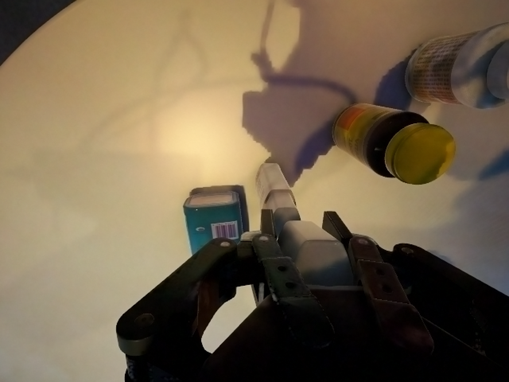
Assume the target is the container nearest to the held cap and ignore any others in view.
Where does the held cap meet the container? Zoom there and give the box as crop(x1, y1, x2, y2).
crop(180, 150, 380, 350)
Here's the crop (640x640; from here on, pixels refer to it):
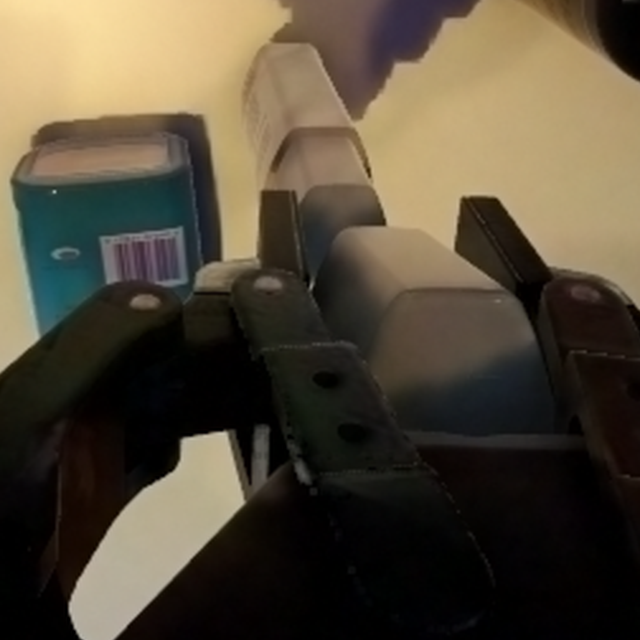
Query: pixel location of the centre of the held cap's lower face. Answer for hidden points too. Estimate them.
[379, 348]
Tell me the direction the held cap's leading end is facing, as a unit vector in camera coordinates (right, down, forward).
[-0.05, -0.07, 1.00]
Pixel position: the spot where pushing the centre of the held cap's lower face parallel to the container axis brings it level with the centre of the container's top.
[341, 241]
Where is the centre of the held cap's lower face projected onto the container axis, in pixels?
[370, 372]
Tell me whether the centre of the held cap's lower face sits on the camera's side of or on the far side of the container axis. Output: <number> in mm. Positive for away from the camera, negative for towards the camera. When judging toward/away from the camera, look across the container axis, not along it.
-4.8
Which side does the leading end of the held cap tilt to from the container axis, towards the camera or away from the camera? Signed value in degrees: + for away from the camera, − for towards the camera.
19
